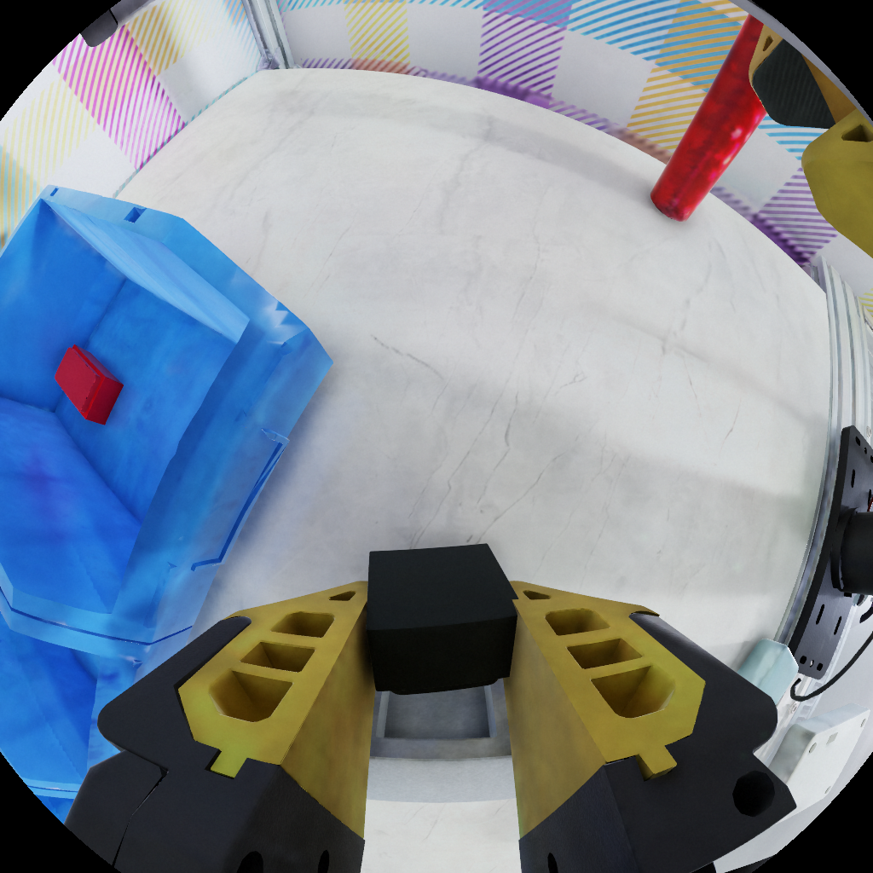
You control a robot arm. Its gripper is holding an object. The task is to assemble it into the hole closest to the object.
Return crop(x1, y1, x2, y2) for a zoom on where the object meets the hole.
crop(280, 520, 540, 780)
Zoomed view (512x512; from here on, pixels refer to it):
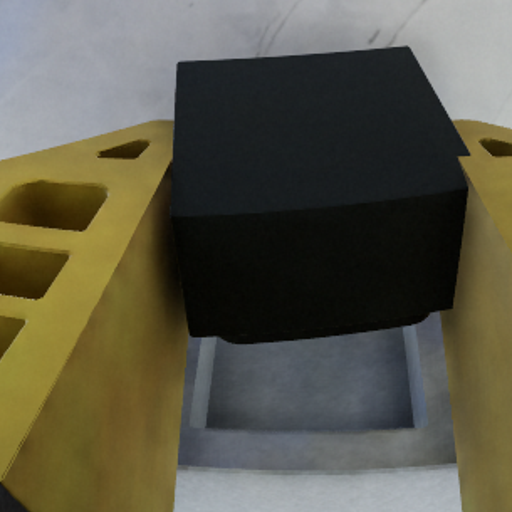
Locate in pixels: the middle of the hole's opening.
(308, 343)
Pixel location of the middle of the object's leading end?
(312, 264)
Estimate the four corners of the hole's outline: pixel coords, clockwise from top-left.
(212, 265), (406, 265), (428, 426), (188, 427)
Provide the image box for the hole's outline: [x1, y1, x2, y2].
[188, 265, 428, 427]
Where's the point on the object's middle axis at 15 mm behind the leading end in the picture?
(311, 180)
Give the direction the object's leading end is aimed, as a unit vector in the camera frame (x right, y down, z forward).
[0.01, 0.98, 0.20]
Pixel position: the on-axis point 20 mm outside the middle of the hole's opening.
(307, 262)
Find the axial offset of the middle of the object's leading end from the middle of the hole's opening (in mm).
21.5 mm
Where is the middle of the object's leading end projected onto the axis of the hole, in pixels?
(307, 254)
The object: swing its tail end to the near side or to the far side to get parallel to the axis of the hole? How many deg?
near side, 3°
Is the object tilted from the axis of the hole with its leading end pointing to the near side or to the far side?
near side
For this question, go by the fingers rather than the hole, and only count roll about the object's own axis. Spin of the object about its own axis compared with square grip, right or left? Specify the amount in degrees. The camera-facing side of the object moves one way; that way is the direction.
right, 8°
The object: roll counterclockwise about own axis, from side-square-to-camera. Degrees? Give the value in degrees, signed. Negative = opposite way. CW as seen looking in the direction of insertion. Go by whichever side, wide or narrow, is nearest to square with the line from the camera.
8
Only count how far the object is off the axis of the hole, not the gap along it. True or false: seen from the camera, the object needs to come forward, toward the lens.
False
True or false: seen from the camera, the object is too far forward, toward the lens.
True
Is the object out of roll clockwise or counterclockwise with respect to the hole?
counterclockwise
